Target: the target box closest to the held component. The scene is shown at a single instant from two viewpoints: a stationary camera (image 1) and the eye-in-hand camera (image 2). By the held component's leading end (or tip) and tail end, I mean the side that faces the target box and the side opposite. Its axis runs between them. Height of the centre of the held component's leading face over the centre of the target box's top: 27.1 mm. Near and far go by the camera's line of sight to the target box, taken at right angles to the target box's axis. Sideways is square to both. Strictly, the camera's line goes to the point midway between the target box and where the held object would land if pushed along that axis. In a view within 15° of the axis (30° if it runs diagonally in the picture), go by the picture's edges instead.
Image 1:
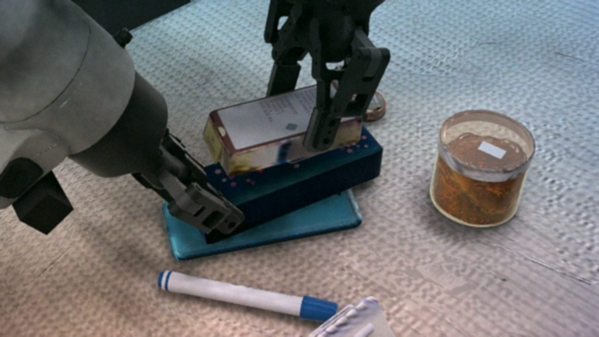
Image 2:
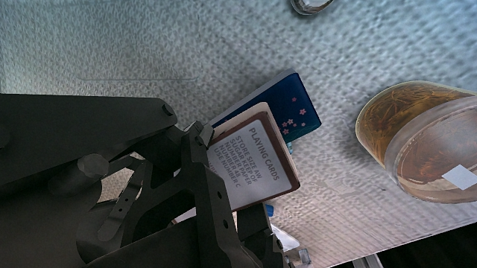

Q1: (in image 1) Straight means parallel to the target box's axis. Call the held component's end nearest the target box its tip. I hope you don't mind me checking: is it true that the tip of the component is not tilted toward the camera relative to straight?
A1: No
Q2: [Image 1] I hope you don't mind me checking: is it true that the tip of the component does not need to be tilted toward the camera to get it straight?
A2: Yes
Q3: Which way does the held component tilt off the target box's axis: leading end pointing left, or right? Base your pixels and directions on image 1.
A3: Left
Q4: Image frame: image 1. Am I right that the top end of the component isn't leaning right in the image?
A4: No
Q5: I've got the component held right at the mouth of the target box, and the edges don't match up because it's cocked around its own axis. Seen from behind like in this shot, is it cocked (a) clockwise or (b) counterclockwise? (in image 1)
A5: a
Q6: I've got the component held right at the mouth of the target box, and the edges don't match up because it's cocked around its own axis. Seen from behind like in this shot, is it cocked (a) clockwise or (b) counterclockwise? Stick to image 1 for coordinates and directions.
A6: a
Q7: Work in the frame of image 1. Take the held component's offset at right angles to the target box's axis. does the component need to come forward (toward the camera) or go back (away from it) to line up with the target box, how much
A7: back, 2.1 mm
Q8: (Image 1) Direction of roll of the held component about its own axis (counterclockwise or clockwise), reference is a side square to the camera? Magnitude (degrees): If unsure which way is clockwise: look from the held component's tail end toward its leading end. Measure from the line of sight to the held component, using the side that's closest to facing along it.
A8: 27.6° counterclockwise
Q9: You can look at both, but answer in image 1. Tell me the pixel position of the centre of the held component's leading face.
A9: (283, 137)
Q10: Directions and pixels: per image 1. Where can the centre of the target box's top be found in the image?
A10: (284, 161)
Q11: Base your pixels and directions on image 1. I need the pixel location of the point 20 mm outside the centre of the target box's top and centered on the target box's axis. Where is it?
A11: (285, 143)
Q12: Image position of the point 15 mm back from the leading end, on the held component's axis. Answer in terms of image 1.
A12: (284, 122)
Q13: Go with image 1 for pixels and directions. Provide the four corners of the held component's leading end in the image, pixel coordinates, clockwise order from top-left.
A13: (199, 134), (330, 102), (366, 142), (229, 178)
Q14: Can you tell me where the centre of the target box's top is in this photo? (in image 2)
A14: (227, 146)
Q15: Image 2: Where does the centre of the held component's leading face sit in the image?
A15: (219, 165)
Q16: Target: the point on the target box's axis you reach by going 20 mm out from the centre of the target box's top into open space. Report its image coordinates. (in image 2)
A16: (222, 158)
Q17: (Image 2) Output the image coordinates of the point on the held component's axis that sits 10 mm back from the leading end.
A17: (216, 172)
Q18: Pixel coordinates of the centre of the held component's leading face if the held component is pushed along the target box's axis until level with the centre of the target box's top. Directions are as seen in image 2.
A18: (227, 148)
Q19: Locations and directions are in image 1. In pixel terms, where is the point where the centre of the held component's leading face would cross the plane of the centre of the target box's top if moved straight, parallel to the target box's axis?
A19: (283, 162)
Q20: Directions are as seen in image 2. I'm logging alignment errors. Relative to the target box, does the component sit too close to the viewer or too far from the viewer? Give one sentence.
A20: It sits too far from the viewer.
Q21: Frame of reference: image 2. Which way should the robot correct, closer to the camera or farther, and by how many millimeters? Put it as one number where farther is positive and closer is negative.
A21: -2.4 mm
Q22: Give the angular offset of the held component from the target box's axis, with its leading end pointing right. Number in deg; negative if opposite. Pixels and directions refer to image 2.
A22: 0.0
